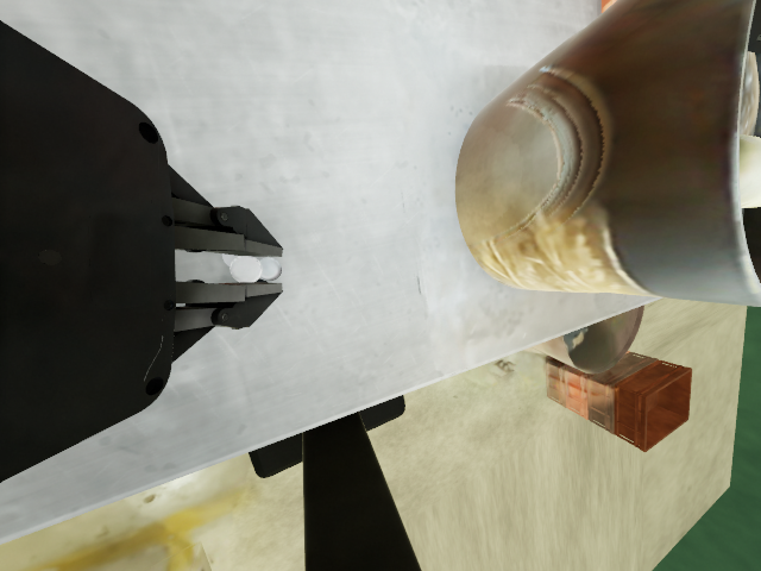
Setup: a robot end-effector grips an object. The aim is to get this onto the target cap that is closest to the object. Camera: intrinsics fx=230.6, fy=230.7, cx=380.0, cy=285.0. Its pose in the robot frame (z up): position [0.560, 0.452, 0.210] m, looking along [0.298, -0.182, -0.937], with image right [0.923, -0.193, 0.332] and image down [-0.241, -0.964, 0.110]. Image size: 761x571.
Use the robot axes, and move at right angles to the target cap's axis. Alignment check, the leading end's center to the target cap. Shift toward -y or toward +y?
-y
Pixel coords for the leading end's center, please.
[247, 269]
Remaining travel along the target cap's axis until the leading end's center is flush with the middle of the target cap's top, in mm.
Hard to tell when looking along the axis: probably 15 to 37 mm. A look from the side would help.
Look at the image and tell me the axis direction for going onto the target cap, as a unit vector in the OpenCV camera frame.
[-0.33, -0.11, 0.94]
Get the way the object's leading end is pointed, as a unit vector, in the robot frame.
[-0.07, 0.00, -1.00]
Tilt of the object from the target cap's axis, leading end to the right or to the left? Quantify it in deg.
Hard to tell from this view: somewhere between 16° left and 56° right. I'd look again from closer, or from another side.
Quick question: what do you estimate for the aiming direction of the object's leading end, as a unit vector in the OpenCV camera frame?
[-0.40, -0.09, 0.91]
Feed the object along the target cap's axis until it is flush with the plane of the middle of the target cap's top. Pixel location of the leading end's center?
[254, 267]
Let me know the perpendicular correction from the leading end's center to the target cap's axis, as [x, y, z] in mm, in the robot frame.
[9.9, -3.5, 0.0]
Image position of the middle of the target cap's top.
[268, 269]
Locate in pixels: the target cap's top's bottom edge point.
[269, 281]
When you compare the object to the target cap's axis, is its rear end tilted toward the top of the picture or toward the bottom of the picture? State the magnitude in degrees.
Unclear from this view: somewhere between 67° up and 13° down. A closer look or another angle would help.
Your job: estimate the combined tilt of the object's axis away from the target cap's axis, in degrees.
4°
